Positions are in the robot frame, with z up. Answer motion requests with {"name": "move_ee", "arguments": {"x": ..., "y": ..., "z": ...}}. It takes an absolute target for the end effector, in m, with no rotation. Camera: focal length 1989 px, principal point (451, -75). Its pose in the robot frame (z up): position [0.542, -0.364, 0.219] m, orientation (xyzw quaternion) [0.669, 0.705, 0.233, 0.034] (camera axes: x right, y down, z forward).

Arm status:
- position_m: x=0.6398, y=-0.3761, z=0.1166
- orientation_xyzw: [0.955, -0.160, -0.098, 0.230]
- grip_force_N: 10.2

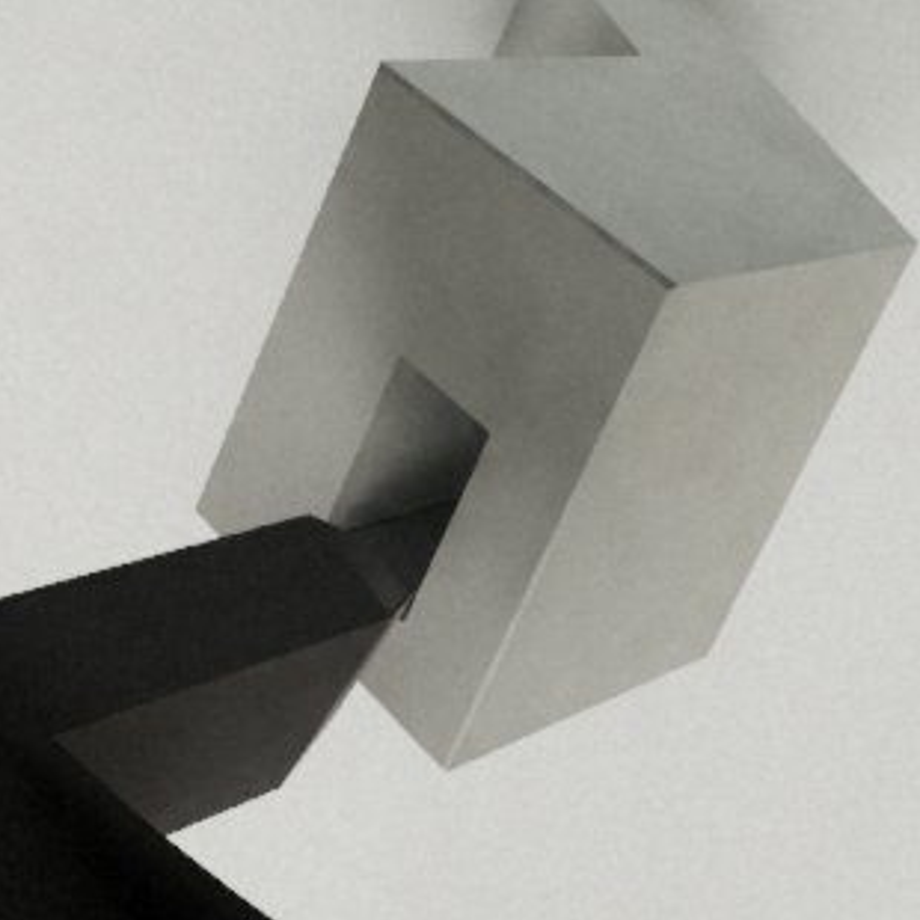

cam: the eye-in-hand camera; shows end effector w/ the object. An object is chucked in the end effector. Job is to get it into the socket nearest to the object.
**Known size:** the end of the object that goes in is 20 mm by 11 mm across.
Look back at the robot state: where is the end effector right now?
x=0.6398, y=-0.3761, z=0.1166
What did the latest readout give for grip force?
10.2 N
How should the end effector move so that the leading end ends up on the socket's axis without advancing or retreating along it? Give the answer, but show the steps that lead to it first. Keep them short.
Now at x=0.6398, y=-0.3761, z=0.1166
Move by x=-0.0046, y=-0.0041, z=-0.0091
x: 0.6398 - 0.0046 = 0.6352
y: -0.3761 - 0.0041 = -0.3802
z: 0.1166 - 0.0091 = 0.1075
Final answer: {"name": "move_ee", "arguments": {"x": 0.6352, "y": -0.3802, "z": 0.1075}}
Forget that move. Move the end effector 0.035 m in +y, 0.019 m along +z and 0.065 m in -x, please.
{"name": "move_ee", "arguments": {"x": 0.5748, "y": -0.3411, "z": 0.1356}}
